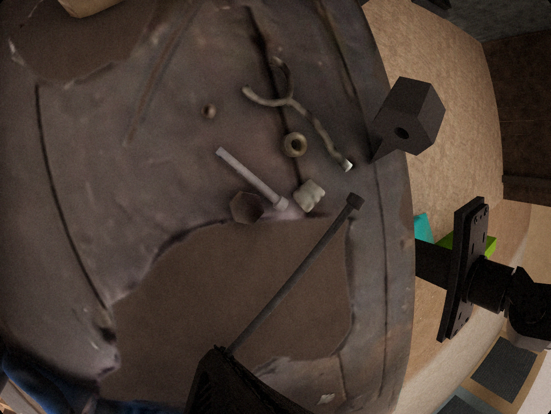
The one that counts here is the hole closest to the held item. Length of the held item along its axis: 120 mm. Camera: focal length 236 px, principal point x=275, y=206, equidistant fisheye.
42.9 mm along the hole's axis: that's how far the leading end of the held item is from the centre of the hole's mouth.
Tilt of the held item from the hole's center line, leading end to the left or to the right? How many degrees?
4° right

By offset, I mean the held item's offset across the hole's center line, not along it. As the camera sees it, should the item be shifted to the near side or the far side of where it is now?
the far side

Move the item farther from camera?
Yes

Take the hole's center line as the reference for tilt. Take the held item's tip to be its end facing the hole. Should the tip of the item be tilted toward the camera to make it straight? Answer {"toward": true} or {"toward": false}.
{"toward": false}

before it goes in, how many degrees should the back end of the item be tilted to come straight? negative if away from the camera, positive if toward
+5°

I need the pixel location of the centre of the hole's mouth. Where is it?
x=401, y=133

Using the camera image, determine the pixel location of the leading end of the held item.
x=357, y=196

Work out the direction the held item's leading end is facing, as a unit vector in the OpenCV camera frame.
[0.60, -0.80, -0.03]

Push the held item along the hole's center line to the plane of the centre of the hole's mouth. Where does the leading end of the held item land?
x=397, y=123

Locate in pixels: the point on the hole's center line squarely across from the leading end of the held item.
x=363, y=204

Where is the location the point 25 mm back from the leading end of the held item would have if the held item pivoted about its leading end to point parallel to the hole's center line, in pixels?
x=326, y=247

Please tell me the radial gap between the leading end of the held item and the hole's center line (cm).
0.66
